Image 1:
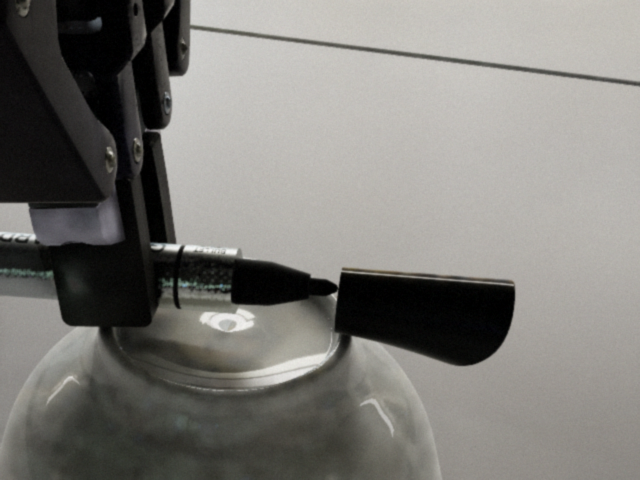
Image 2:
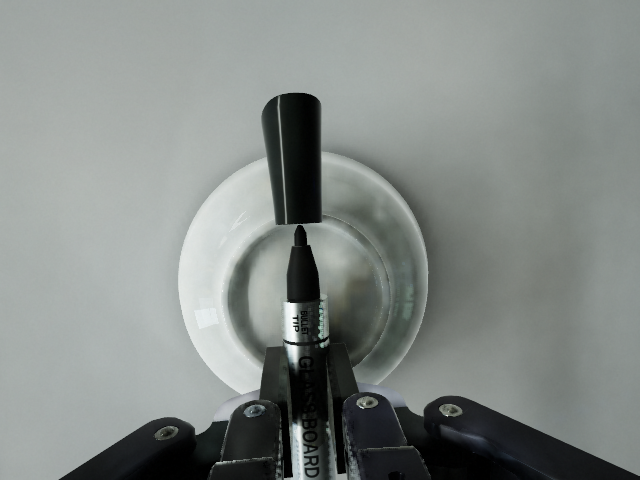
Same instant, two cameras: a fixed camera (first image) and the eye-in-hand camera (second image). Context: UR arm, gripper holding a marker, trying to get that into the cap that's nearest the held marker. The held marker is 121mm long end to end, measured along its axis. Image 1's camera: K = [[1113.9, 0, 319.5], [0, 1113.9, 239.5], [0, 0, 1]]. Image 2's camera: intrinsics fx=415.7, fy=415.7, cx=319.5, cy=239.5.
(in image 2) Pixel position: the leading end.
[299, 224]

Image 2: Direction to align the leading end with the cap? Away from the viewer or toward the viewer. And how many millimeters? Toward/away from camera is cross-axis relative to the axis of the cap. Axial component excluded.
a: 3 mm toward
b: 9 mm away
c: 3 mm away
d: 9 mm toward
c

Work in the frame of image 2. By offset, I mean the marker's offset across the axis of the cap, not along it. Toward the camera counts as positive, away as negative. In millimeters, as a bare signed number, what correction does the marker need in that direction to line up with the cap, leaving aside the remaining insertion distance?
-3

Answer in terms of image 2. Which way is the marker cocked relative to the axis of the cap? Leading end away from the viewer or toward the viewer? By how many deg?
toward, 3°

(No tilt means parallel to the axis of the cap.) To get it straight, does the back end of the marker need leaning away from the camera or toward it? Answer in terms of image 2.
Toward the camera

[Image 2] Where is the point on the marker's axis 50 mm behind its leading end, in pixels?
[307, 375]

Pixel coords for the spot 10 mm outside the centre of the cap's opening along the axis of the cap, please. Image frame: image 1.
[296, 294]

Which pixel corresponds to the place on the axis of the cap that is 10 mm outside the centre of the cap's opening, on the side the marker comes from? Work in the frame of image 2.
[300, 254]

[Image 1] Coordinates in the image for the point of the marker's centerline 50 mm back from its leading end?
[127, 273]

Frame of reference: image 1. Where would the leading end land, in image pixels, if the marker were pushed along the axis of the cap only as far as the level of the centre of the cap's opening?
[339, 288]

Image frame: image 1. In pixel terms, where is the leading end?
[338, 288]

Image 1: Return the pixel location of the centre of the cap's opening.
[338, 299]

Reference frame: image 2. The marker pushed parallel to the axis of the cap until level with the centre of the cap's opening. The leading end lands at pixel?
[299, 223]

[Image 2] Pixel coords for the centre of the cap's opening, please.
[298, 223]

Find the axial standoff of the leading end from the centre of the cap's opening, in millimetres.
0 mm

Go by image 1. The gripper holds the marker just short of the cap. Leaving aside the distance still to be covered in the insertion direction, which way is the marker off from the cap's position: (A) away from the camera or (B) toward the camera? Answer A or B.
B

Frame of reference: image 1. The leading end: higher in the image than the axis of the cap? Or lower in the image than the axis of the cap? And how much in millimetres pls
higher, 3 mm

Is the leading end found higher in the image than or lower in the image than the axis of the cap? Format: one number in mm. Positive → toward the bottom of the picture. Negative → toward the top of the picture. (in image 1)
-3
